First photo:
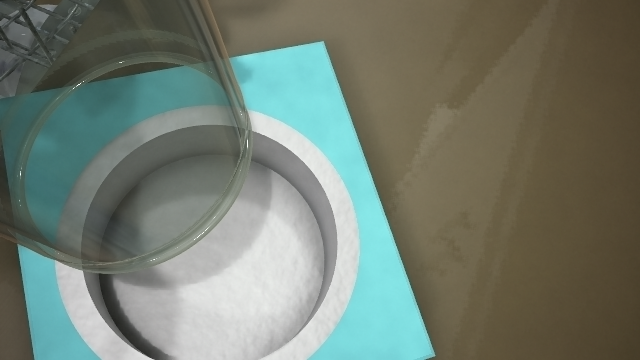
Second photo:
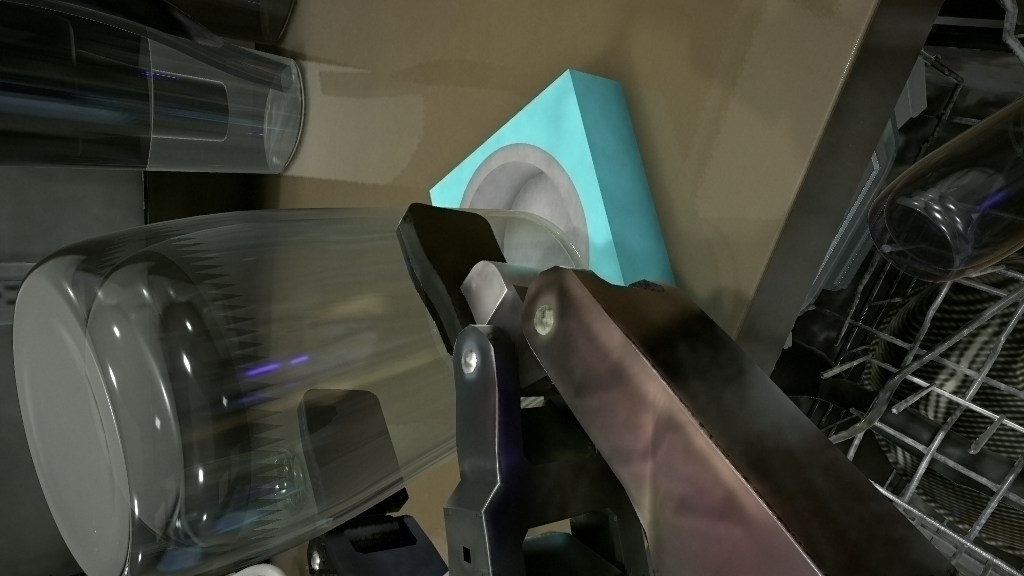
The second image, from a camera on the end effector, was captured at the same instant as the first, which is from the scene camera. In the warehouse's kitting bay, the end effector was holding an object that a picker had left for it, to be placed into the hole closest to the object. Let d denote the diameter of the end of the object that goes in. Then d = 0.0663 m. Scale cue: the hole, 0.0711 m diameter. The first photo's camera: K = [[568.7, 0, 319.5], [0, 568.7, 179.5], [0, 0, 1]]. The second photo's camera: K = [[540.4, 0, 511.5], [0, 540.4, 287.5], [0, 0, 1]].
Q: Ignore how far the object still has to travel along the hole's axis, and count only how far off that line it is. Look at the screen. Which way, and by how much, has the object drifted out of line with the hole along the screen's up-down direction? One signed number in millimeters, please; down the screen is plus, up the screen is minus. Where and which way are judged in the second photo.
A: +18.4 mm
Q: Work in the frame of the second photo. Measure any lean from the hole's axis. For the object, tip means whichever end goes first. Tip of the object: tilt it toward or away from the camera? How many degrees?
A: Toward, 16°
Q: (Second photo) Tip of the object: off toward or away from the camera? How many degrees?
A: Away, 16°
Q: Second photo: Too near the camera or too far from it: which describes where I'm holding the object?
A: Too near the camera.
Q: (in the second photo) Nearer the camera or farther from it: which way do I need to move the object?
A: Farther from it.
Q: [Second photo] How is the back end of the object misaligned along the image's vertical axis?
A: Tilted down
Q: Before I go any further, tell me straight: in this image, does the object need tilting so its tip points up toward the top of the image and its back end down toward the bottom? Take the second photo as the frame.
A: No
